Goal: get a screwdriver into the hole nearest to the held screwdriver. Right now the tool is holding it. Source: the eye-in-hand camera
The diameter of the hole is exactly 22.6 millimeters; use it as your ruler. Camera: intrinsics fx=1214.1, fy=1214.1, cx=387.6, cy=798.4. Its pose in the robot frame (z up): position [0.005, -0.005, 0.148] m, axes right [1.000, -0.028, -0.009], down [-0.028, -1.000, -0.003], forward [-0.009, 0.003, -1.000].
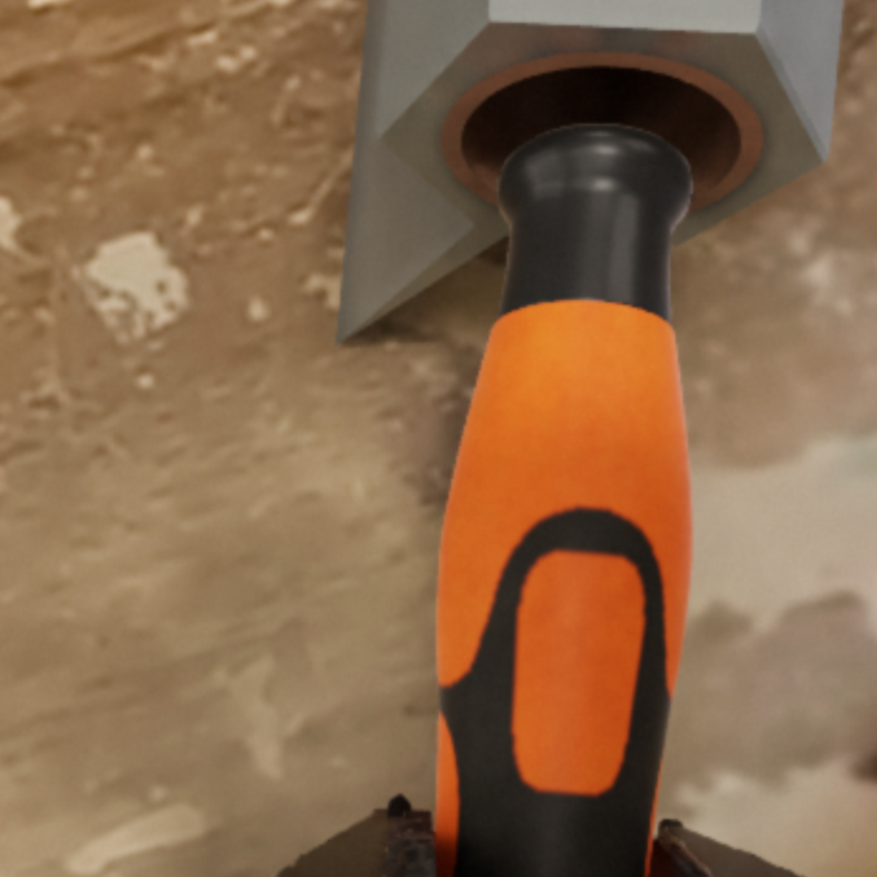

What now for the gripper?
It's lined up and straight, so slide it straight in.
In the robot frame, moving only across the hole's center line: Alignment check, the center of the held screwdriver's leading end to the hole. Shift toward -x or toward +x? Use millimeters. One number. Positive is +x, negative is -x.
0.2
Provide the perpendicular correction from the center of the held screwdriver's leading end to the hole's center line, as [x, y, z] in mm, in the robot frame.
[0.2, 0.0, -0.8]
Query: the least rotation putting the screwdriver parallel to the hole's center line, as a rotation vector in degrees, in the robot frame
[-1, 0, -1]
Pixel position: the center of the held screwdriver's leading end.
(595, 161)
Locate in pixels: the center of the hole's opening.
(598, 150)
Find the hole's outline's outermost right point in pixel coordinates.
(739, 154)
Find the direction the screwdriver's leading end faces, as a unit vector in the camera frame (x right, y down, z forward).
[0.08, -1.00, -0.01]
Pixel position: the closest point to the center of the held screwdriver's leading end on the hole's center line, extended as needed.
(596, 167)
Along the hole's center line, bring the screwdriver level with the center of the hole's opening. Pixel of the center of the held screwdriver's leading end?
(597, 145)
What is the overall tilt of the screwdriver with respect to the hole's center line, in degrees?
1°
